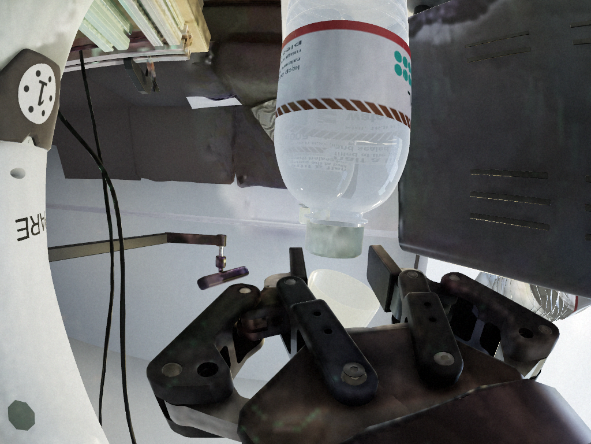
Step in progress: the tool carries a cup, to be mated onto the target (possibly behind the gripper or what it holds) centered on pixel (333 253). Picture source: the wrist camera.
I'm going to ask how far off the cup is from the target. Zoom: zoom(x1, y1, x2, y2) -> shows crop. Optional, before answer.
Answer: zoom(280, 220, 450, 390)
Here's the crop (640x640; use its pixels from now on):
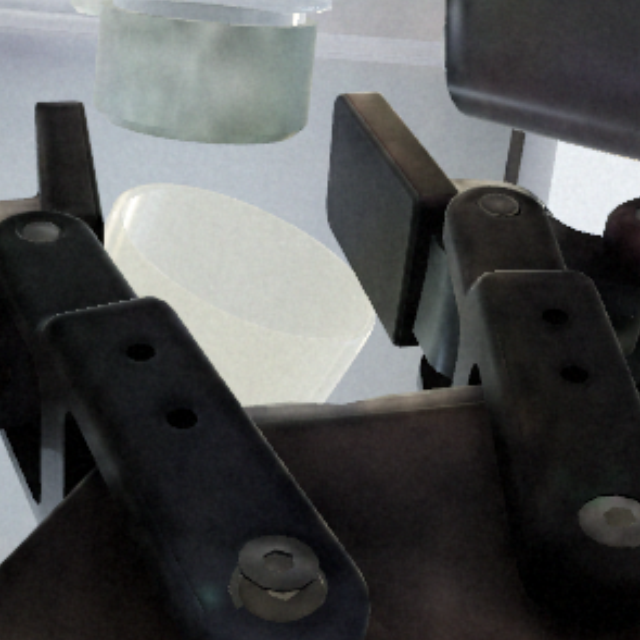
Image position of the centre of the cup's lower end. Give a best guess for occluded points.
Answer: (247,256)
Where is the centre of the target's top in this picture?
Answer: (199,123)
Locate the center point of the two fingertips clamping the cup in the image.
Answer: (204,158)
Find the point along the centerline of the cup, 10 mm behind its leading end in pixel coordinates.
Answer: (218,315)
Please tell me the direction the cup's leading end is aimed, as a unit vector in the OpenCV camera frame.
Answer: [0.35, -0.90, -0.26]
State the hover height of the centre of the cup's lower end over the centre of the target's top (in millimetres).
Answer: 19.1 mm
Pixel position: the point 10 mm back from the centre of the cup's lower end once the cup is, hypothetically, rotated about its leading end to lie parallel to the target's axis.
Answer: (239,324)
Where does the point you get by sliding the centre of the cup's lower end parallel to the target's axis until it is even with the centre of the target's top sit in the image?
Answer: (263,118)
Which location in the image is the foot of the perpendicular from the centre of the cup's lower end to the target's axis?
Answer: (184,267)
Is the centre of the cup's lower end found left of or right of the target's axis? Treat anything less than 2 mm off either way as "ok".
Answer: Right
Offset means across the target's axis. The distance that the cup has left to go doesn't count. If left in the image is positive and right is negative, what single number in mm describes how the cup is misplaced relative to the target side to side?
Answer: -8.2 mm
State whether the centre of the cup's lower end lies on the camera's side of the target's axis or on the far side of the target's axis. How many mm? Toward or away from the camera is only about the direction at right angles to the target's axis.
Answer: Far side, 8.0 mm
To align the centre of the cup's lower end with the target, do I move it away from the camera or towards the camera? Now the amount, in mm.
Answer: Towards, 8.0 mm
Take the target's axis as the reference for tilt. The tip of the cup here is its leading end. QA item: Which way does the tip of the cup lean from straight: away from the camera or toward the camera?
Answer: The tip leans 7° toward the camera.
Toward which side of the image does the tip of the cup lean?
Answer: Right
